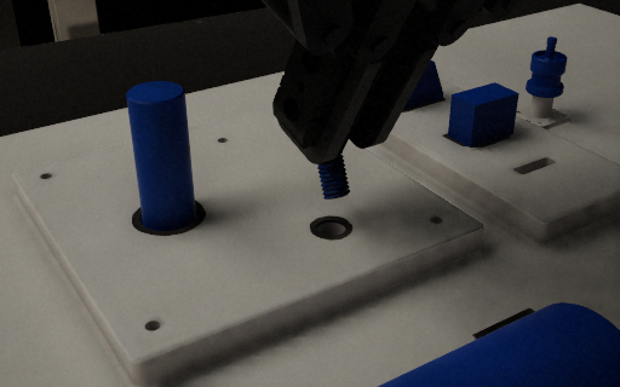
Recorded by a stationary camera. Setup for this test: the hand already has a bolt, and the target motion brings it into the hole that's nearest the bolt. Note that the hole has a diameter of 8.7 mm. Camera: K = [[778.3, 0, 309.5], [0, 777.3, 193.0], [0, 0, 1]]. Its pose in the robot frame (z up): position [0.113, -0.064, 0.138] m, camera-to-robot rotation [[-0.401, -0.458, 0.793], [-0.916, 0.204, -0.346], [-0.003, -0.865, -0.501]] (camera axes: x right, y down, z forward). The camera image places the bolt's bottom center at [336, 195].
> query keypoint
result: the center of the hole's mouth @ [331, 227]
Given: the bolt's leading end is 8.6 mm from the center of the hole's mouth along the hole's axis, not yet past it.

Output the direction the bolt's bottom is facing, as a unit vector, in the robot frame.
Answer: [-0.38, -0.04, -0.92]

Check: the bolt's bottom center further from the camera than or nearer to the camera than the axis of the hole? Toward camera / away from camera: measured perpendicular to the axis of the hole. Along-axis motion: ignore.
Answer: further

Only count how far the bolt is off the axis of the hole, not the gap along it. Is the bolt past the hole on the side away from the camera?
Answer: Yes

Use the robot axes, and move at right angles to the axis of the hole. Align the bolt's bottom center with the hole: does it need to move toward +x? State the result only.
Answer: no

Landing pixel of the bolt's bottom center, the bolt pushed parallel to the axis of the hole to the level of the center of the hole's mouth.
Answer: [336, 220]

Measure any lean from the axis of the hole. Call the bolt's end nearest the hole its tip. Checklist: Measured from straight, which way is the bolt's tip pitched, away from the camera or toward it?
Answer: The tip is pitched 19° toward the camera.

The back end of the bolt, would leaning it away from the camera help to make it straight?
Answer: No

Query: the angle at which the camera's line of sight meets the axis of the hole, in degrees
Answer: 57

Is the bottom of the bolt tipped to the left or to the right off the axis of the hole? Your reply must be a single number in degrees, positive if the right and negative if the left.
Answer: 12

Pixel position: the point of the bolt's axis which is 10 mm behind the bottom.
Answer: [330, 162]

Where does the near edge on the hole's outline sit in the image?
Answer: [330, 235]

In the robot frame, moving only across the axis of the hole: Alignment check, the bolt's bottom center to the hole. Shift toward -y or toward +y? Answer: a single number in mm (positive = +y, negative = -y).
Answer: 3

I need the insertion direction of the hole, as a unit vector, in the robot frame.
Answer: [0.00, 0.00, -1.00]

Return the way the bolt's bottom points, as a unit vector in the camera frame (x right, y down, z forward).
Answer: [0.20, 0.96, 0.17]
